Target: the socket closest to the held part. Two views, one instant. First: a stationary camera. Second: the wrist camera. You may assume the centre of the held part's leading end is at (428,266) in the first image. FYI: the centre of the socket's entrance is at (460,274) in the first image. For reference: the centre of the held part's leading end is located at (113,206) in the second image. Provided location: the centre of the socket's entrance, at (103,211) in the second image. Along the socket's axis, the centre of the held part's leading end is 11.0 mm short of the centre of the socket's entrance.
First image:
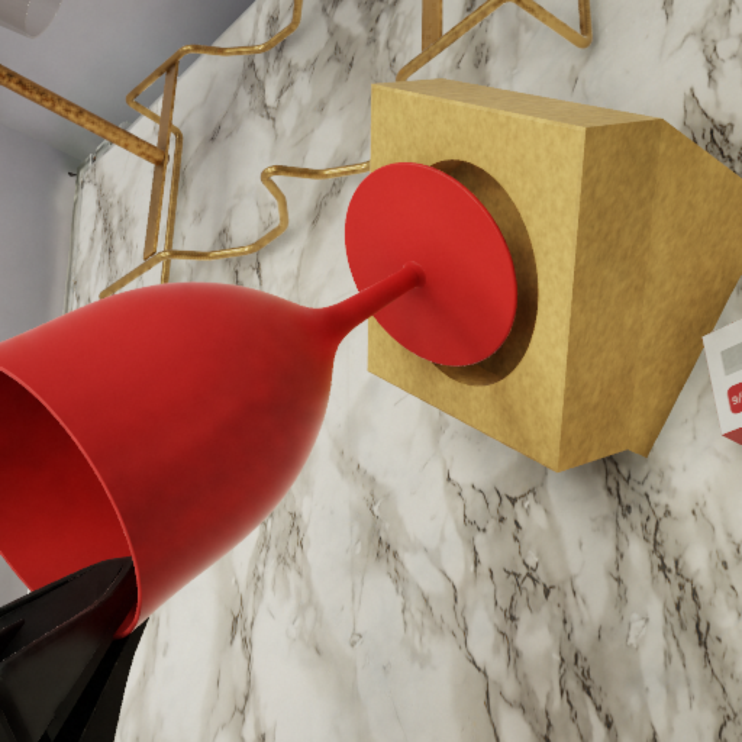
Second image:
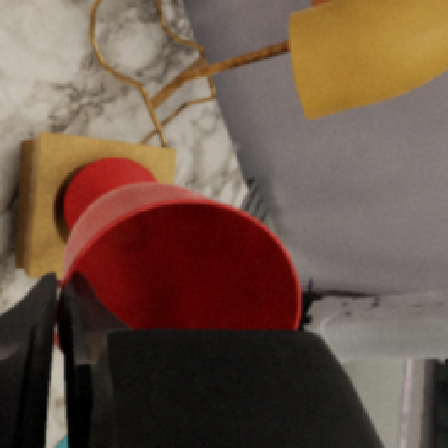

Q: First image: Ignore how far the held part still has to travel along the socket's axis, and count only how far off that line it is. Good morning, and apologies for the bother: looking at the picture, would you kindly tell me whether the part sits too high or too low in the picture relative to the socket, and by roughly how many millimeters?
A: Too high, by 5.1 mm

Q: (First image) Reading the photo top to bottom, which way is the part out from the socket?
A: Toward the top

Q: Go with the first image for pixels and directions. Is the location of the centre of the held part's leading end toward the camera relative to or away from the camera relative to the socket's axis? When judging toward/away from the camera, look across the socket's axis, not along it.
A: away

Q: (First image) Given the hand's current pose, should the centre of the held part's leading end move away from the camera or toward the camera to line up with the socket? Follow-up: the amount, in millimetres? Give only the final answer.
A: toward, 2.6 mm

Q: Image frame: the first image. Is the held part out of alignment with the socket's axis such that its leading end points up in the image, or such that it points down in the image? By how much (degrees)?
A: up, 14°

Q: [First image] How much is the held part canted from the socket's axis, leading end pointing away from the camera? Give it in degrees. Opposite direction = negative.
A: 9
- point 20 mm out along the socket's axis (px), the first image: (415,283)
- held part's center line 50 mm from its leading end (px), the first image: (333,323)
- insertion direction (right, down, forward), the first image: [0.82, -0.20, 0.54]
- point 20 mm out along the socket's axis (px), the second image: (112,212)
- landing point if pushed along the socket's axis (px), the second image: (108,206)
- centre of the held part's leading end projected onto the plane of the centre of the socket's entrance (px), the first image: (453,261)

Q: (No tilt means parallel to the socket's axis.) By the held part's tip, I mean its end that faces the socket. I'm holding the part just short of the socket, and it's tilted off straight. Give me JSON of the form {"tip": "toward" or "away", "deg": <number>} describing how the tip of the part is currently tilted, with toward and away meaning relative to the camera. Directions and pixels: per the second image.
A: {"tip": "away", "deg": 11}

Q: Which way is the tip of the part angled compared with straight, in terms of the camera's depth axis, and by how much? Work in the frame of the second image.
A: Away from the camera, 11°
